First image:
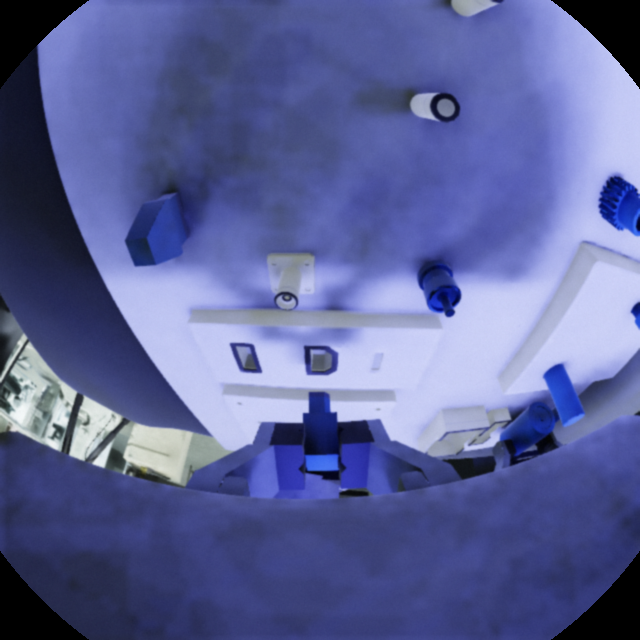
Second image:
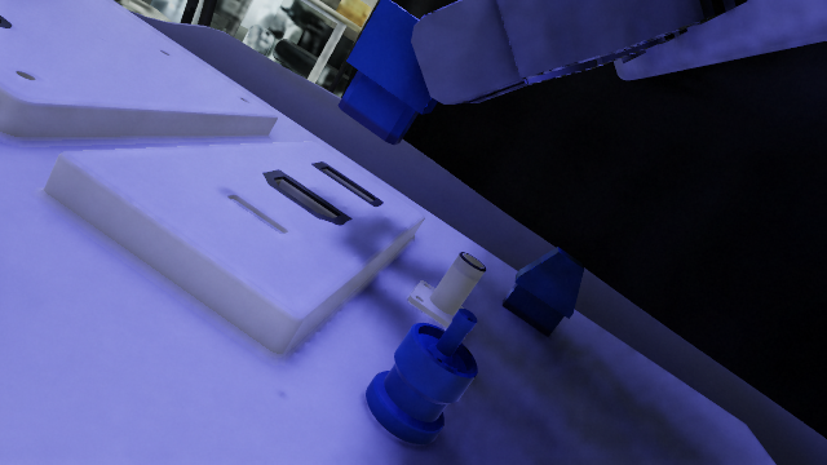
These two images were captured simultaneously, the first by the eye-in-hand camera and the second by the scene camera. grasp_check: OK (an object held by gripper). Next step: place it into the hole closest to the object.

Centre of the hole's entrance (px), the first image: (321, 361)
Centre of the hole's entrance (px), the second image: (305, 197)
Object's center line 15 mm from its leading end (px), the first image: (321, 435)
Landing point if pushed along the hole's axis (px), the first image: (321, 356)
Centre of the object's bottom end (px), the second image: (367, 125)
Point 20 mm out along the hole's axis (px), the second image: (344, 130)
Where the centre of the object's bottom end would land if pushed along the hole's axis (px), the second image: (319, 207)

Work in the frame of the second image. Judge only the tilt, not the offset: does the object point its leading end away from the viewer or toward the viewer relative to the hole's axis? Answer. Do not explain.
Away
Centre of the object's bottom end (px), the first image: (319, 402)

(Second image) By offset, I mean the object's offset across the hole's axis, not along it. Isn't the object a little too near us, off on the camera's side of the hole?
Yes

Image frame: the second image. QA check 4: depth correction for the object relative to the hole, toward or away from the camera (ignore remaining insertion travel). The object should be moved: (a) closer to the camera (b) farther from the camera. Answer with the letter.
b
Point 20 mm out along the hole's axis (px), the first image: (319, 398)
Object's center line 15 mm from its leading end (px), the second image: (400, 71)

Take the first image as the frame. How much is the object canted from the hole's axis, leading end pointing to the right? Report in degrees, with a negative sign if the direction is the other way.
-4

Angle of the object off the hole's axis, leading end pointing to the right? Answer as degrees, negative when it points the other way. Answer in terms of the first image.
-4

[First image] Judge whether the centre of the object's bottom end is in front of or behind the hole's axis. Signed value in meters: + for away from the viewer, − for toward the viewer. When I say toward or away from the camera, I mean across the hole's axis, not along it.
-0.005
